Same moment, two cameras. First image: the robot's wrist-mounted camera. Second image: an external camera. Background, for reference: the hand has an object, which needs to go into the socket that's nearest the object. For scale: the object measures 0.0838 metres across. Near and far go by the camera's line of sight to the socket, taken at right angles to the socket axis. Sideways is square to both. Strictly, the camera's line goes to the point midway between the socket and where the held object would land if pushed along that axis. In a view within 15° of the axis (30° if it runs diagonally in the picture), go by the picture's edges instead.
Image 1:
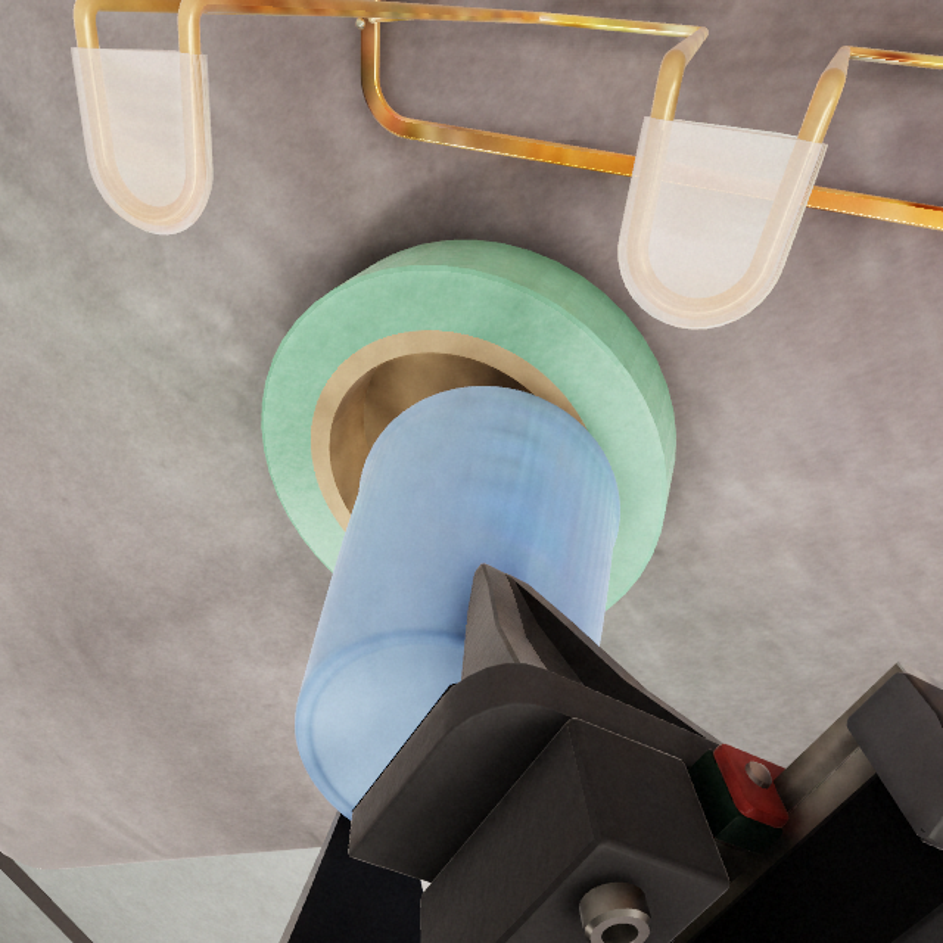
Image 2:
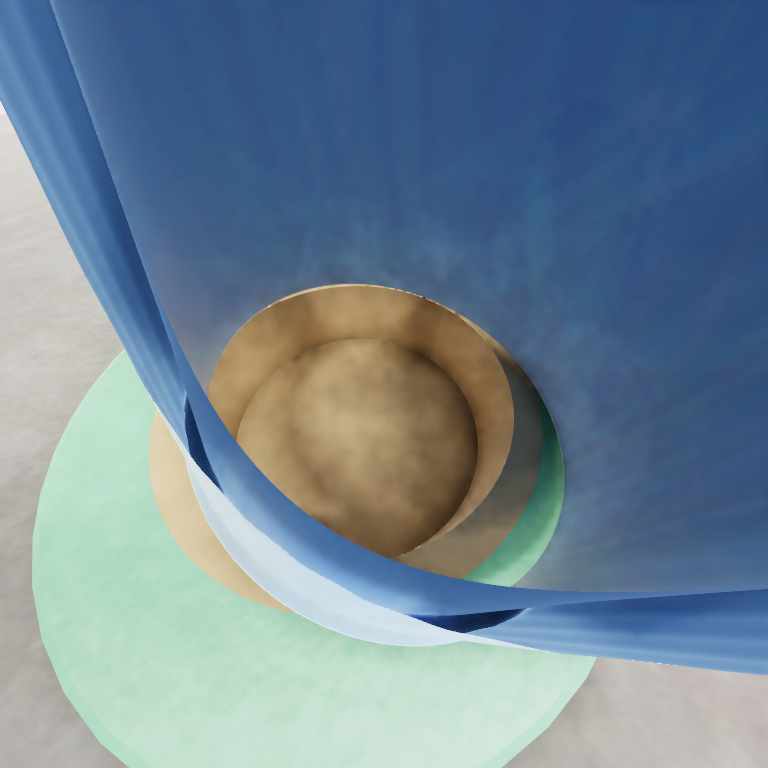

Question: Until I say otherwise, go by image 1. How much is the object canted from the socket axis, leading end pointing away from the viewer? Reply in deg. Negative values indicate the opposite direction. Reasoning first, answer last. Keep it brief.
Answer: Leading end at (487, 510)
50 mm back along its center line: (468, 593)
If it were straight, that would be at (433, 607)
The difference has a component of 27.1 px toward the viewer
At about 2.77 px/mm, that's 27.1 / 2.77 = 9.8 mm
Its rear end leans asin(9.8 / 50) = 11° that way, so its leading end points away from the viewer
=> +11
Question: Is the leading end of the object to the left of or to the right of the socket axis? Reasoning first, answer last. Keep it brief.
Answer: Leading end at (487, 510), socket at (448, 477)
Gap along the axis ≈ 10.0 mm
Pushed straight in, it lands at (496, 495)
Its miss has a component of 49.1 px to the right
Scale that way ≈ 3.0 px/mm
Offset = 49.1 / 3.0 = 16.4 mm
=> right
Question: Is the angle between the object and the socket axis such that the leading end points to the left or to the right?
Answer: left
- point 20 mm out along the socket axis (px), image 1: (427, 508)
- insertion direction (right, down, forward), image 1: [0.31, -0.48, 0.82]
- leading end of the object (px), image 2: (406, 387)
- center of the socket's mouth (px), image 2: (355, 375)
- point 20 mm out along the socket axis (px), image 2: (351, 320)
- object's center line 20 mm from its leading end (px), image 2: (445, 320)
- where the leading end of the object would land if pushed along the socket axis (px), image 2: (402, 408)
